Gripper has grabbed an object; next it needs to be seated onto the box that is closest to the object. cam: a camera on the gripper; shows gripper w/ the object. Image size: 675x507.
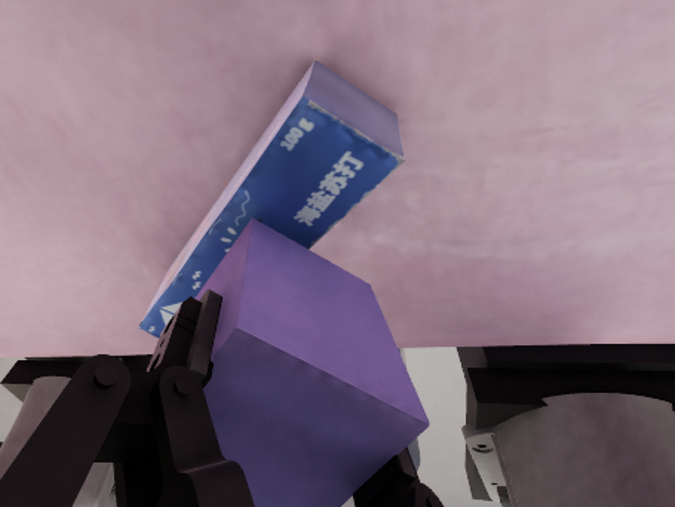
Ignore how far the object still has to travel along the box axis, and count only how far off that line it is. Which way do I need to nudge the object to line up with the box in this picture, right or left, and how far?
Left, 24.4 mm

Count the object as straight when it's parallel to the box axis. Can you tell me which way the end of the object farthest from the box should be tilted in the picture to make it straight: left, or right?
Left

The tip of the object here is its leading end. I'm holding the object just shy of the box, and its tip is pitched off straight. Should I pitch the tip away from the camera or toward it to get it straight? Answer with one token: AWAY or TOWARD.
TOWARD
